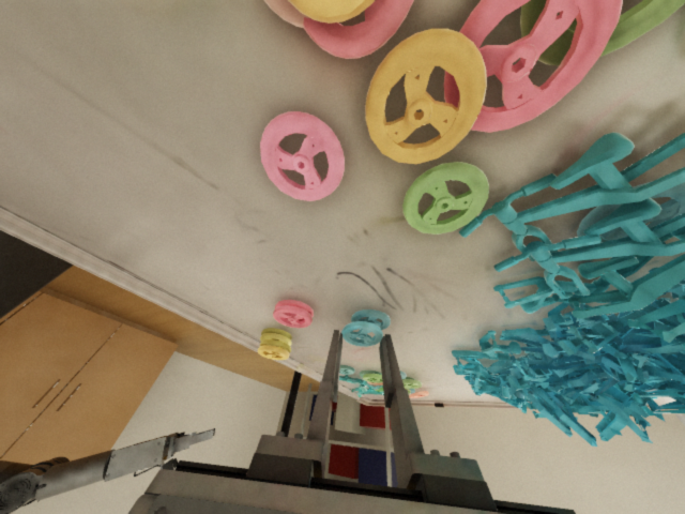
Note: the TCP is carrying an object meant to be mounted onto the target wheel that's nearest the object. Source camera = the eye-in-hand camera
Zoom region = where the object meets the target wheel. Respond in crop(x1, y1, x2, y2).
crop(300, 270, 410, 380)
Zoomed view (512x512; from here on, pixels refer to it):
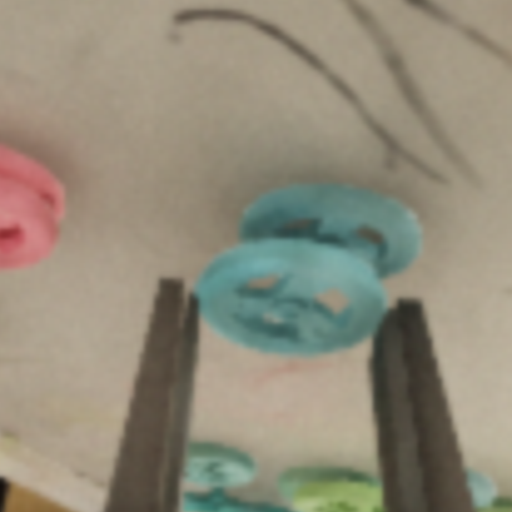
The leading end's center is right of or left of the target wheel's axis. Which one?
left
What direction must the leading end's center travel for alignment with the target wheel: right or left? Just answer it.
right
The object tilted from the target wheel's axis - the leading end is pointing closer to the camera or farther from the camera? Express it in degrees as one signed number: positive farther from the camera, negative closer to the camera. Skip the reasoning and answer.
+6.8
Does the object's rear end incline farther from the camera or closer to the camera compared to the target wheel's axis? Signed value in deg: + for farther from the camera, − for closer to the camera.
-6.8
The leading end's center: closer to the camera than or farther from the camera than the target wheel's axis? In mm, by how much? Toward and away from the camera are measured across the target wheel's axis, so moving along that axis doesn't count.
farther, 0.2 mm
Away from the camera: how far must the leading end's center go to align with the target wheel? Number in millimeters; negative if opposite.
-0.2
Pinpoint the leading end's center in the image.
(290, 286)
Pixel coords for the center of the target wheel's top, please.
(328, 251)
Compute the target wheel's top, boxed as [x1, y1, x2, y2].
[239, 207, 419, 289]
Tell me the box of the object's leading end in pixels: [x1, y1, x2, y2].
[198, 233, 383, 333]
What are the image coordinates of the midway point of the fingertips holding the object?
(286, 327)
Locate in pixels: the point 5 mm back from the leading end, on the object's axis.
(290, 315)
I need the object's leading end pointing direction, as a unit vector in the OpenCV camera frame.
[0.09, -0.63, 0.77]
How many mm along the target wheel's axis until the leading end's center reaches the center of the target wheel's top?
6.3 mm
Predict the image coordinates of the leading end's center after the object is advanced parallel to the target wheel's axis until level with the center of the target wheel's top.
(291, 249)
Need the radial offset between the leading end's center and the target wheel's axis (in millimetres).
6.1 mm
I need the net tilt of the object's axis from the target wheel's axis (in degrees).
6.9°
